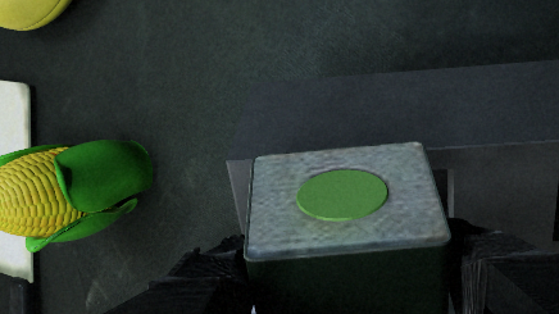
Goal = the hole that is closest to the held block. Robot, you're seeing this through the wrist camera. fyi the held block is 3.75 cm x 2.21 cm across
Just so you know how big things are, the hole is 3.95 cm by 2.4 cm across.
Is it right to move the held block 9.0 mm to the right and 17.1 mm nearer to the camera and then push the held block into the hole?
Not yet. That move goes the wrong way. Swing the held block's rear end 6° to the left, pivoting on its leading end. Move the held block 9.0 mm to the right and 17.1 mm further from the camera. Then slide it straight in.
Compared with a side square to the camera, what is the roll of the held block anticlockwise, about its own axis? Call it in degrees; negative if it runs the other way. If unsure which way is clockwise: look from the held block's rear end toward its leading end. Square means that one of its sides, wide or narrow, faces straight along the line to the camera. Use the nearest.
-1
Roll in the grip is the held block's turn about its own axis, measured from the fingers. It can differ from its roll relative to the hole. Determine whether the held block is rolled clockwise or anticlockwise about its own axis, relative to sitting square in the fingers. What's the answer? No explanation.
anticlockwise
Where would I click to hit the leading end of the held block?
[340, 189]
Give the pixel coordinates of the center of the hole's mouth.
[376, 213]
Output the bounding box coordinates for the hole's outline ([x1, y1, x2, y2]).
[295, 168, 453, 253]
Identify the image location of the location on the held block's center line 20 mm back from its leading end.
[345, 240]
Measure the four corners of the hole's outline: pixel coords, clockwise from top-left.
[295, 177], [453, 168], [453, 246], [306, 253]
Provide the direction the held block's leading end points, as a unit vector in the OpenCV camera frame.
[-0.04, -0.63, 0.78]
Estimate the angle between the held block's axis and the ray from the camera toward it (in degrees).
32
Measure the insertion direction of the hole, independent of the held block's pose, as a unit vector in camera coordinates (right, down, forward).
[0.07, -0.62, 0.78]
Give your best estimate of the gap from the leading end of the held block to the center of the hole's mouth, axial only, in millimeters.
16.8
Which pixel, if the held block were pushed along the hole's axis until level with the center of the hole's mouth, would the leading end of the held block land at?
[343, 153]
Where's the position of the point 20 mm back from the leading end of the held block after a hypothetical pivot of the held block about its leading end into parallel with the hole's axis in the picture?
[335, 240]
